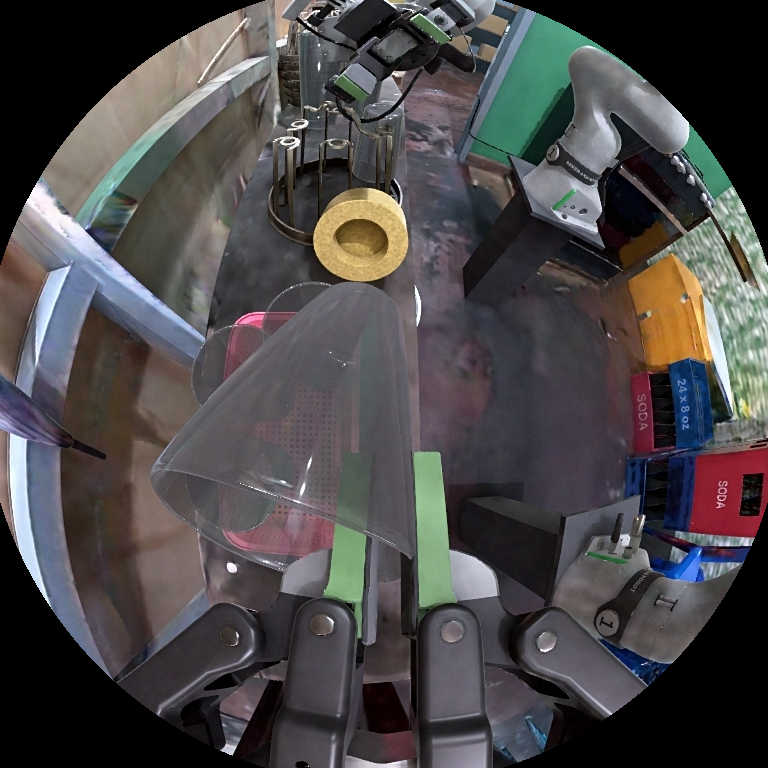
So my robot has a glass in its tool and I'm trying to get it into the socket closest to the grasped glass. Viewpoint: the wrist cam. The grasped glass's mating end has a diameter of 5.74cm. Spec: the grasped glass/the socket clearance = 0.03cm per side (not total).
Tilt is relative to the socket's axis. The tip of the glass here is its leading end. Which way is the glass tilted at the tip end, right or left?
Right
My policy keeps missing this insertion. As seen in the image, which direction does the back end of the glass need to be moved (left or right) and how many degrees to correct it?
Right, 8 degrees
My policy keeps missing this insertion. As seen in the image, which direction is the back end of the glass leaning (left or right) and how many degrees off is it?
Left, 8 degrees
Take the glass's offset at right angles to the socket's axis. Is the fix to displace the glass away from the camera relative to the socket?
Yes
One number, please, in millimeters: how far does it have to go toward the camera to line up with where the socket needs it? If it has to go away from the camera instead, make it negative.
-26.2 mm
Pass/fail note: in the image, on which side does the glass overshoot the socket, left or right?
Right
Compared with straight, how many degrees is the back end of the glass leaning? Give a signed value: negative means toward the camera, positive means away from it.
-16°
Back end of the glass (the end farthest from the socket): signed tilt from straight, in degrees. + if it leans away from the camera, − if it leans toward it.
-16°
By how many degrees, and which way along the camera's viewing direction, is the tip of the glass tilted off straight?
16° away from the camera
